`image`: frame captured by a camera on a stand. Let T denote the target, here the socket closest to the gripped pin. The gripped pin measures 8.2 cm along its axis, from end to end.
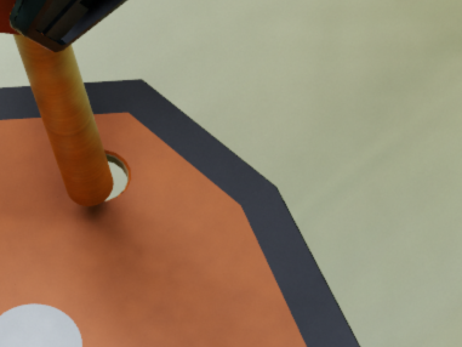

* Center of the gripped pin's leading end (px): (91, 188)
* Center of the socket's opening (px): (99, 176)
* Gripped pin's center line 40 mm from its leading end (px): (54, 75)
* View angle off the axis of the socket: 34.0°
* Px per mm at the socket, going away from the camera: 4.9
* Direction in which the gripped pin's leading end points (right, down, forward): [0.16, 0.46, 0.88]
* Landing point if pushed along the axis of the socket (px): (91, 200)
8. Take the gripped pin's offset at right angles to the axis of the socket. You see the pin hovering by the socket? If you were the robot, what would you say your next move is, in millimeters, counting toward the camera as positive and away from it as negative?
-5.0 mm
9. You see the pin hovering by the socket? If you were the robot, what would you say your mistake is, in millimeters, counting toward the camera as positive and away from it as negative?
+5.0 mm
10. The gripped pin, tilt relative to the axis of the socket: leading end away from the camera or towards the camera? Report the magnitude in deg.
Away, 7.1°
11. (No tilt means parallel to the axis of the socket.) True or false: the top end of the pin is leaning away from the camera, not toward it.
False
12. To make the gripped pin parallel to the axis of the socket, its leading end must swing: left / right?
Left
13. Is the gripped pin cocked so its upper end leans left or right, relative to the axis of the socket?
Left
